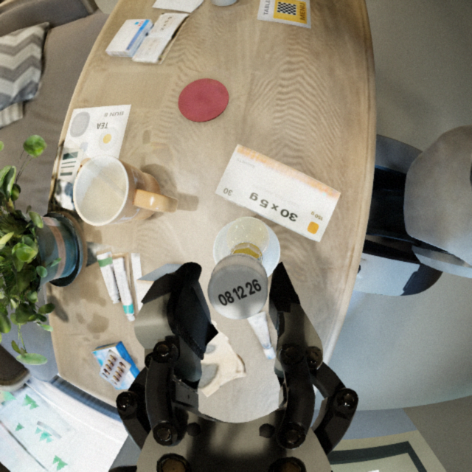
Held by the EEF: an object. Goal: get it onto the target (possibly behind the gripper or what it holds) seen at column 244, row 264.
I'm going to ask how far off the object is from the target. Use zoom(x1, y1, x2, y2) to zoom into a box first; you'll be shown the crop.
zoom(180, 210, 290, 320)
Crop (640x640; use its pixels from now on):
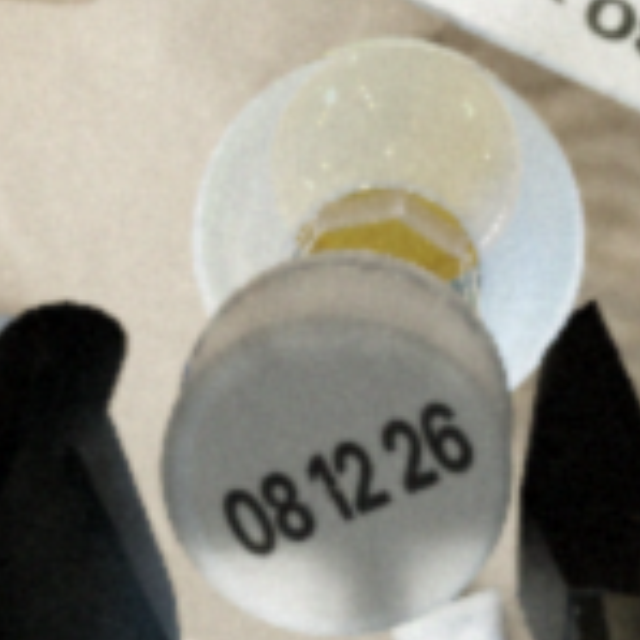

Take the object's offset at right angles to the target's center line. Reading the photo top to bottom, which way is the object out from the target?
Toward the bottom

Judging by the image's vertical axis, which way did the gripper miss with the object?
Down

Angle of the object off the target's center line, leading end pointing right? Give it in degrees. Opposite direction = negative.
1

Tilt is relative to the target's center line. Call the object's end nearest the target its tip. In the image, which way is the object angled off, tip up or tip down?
Tip up

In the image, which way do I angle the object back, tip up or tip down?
Tip down

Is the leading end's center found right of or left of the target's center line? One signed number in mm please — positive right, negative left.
-2.0

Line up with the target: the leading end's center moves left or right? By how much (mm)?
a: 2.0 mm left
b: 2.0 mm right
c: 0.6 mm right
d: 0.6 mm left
b

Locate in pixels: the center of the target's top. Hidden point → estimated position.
(375, 316)

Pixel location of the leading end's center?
(347, 404)

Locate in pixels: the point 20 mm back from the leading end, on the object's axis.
(334, 482)

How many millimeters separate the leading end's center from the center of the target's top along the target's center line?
Hard to tell when looking along the axis: probably 27 to 44 mm. A look from the side would help.

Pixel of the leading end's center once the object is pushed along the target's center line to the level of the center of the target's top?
(358, 337)

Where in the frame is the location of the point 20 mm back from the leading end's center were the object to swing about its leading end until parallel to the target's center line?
(337, 467)
